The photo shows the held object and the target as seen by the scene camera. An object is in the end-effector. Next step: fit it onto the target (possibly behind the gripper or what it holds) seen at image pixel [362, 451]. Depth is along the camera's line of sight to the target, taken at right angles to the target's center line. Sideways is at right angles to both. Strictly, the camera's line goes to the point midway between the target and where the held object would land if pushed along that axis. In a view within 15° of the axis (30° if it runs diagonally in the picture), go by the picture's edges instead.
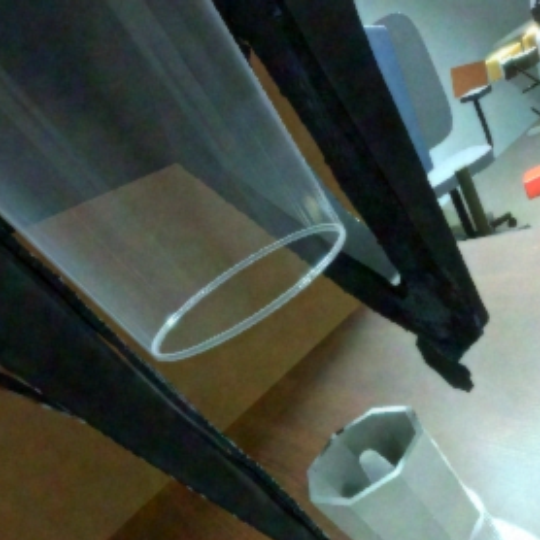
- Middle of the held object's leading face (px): [250, 288]
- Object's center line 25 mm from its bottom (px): [68, 60]

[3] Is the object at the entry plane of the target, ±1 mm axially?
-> No
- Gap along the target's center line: 31.7 mm
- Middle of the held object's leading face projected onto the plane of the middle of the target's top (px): [375, 442]

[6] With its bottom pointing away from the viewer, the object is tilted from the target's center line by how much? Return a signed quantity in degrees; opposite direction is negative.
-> +3

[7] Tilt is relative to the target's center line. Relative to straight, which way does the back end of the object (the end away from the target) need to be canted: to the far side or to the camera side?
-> Far side

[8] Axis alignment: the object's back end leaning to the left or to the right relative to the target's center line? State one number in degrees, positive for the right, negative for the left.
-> +1
